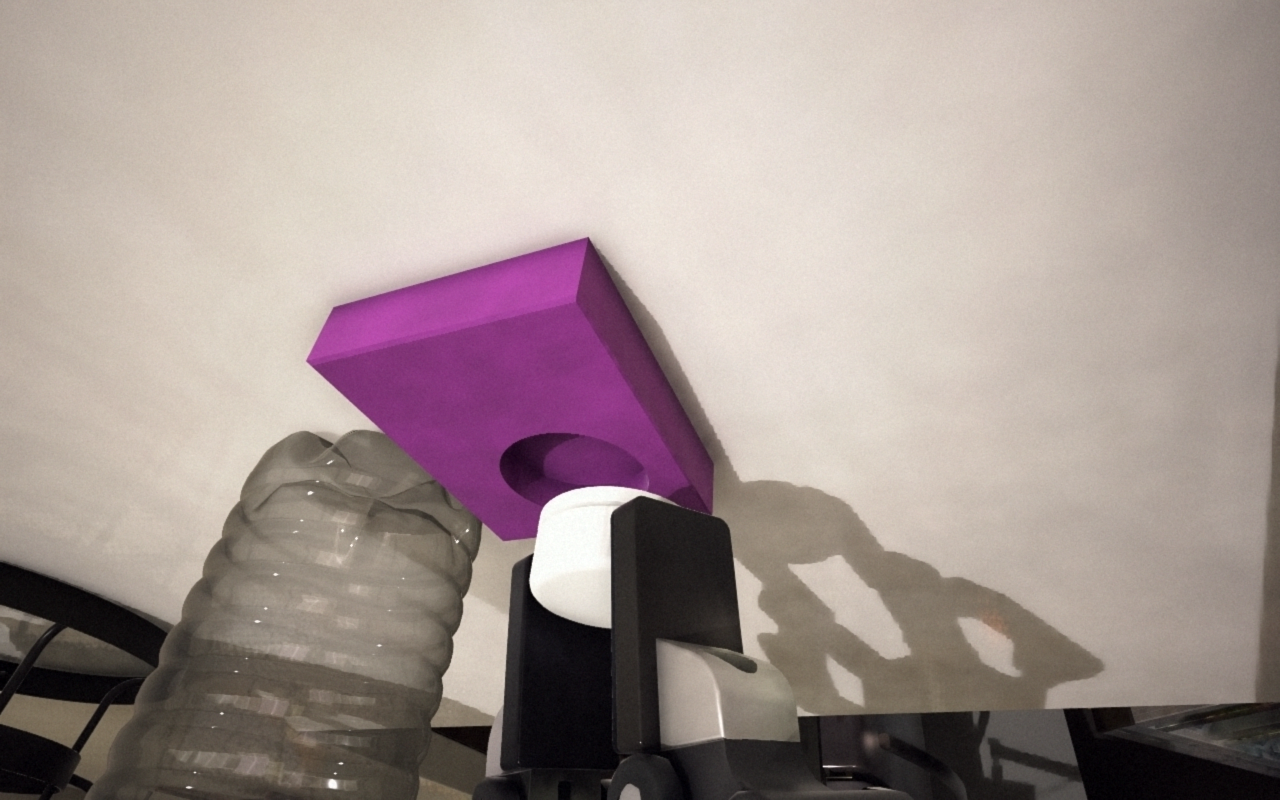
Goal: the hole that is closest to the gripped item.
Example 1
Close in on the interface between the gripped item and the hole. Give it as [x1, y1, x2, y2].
[450, 150, 940, 640]
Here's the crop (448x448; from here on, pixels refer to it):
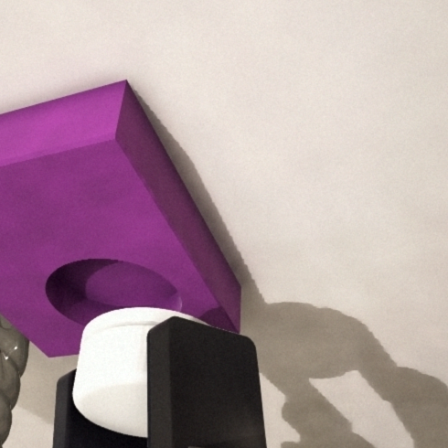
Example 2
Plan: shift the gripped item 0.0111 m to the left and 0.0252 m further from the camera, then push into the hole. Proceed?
Yes. It's already straight, so go ahead.
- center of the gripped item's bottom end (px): (154, 345)
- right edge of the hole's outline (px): (181, 308)
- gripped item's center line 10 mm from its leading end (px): (149, 389)
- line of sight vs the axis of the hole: 59°
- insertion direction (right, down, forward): [0.09, -0.78, 0.62]
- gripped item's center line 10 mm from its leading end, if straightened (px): (149, 389)
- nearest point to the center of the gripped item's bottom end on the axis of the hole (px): (98, 387)
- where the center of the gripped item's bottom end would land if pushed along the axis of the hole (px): (165, 249)
